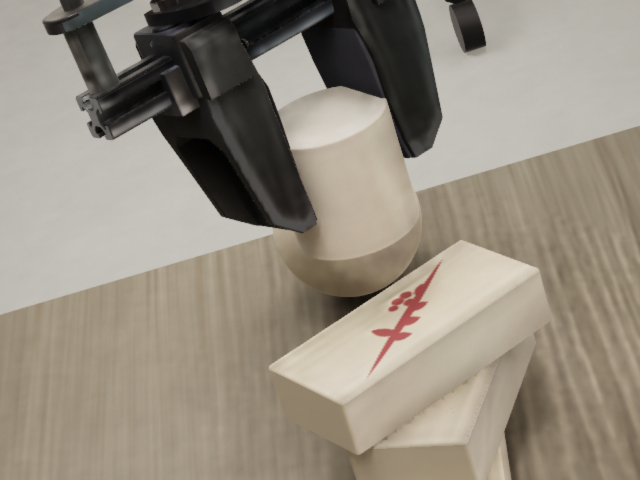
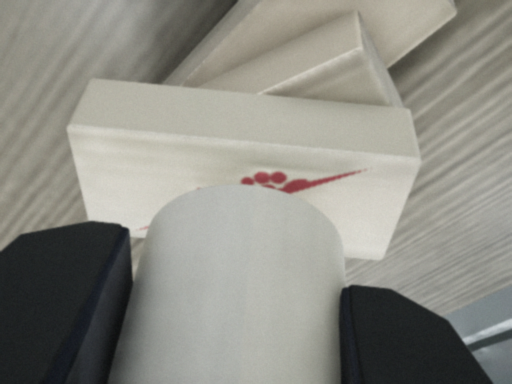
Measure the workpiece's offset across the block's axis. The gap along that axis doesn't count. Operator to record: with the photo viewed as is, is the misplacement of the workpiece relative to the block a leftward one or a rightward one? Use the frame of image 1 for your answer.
Leftward
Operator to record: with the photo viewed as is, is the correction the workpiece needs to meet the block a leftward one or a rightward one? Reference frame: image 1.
Rightward
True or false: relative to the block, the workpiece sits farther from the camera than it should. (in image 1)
True
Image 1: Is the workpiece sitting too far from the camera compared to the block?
Yes
